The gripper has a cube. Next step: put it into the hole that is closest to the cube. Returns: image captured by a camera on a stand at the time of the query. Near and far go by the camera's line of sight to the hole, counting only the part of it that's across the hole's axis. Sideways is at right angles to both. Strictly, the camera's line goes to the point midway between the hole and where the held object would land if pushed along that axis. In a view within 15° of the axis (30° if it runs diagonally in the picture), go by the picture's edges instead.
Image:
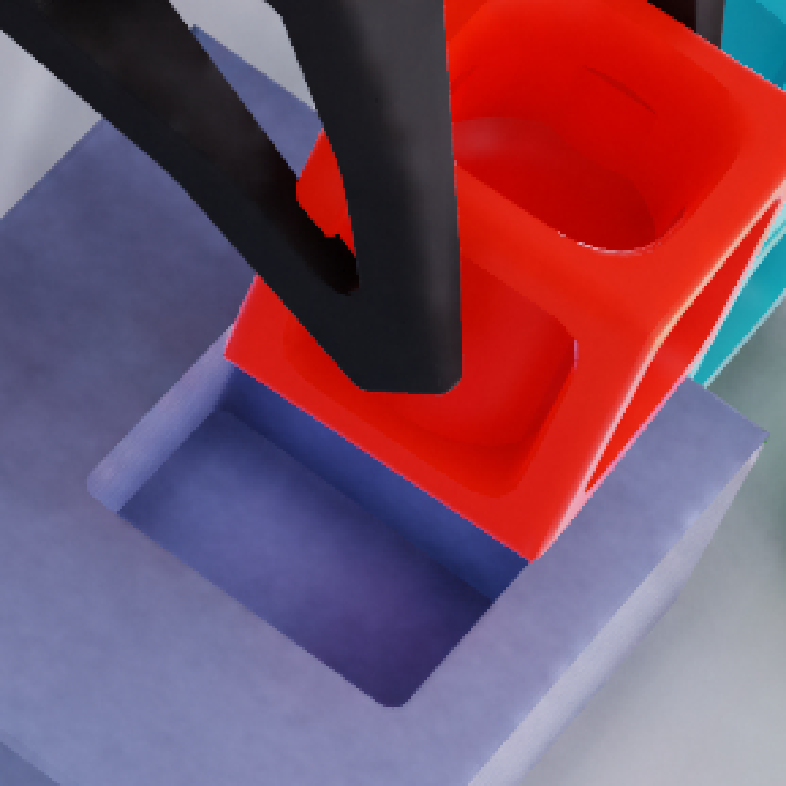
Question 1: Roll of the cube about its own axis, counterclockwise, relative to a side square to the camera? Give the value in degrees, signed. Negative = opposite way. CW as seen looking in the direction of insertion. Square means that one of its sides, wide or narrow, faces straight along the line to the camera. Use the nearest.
-10.2
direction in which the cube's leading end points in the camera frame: [-0.28, 0.57, 0.77]
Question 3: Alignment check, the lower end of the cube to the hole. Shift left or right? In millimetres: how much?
6.2 mm left
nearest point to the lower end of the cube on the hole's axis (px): (399, 365)
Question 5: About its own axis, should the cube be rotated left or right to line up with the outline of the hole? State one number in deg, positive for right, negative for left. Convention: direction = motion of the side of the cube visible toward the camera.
-2.0
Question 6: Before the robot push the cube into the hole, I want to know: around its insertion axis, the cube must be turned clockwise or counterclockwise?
Clockwise
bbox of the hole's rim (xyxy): [78, 271, 591, 715]
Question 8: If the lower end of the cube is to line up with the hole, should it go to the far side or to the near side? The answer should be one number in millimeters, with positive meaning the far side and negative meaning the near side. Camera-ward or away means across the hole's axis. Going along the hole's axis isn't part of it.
-6.0
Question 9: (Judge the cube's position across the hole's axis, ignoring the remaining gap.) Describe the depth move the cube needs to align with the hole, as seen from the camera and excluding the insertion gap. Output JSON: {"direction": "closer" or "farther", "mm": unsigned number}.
{"direction": "closer", "mm": 6.0}
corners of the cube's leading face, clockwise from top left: (399, 146), (708, 350), (531, 572), (214, 360)
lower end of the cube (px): (464, 355)
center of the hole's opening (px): (337, 489)
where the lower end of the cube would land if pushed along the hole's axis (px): (401, 478)
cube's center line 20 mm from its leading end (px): (516, 249)
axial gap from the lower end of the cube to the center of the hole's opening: 24.2 mm
